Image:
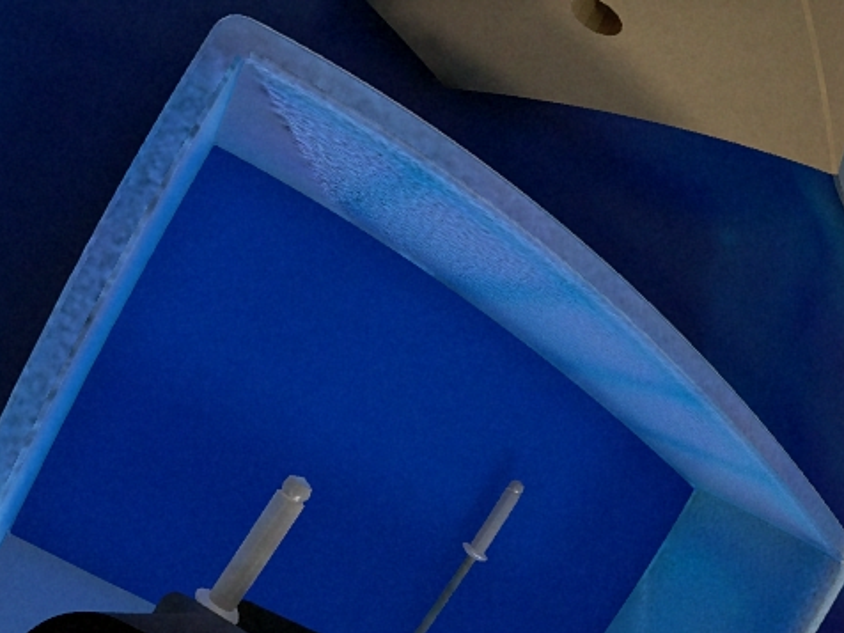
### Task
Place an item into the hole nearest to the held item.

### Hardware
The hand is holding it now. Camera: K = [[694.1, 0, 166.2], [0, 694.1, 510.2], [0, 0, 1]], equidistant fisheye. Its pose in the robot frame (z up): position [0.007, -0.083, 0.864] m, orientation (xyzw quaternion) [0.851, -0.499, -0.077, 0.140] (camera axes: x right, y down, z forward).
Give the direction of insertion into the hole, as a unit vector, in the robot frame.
[1.00, 0.00, 0.00]
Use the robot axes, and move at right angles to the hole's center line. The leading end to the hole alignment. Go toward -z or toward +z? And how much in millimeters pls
-z, 9.2 mm
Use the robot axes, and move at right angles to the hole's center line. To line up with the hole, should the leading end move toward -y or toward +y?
-y
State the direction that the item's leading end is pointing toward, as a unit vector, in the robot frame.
[1.00, -0.01, 0.01]
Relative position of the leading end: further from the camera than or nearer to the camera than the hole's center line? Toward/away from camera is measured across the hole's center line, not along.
nearer
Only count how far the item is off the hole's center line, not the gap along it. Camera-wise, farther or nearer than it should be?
Nearer
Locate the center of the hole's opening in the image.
(596, 16)
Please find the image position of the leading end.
(304, 477)
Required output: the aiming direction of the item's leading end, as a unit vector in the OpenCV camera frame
[0.50, -0.82, -0.28]
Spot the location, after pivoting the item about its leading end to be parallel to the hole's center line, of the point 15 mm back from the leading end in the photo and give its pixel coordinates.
(232, 590)
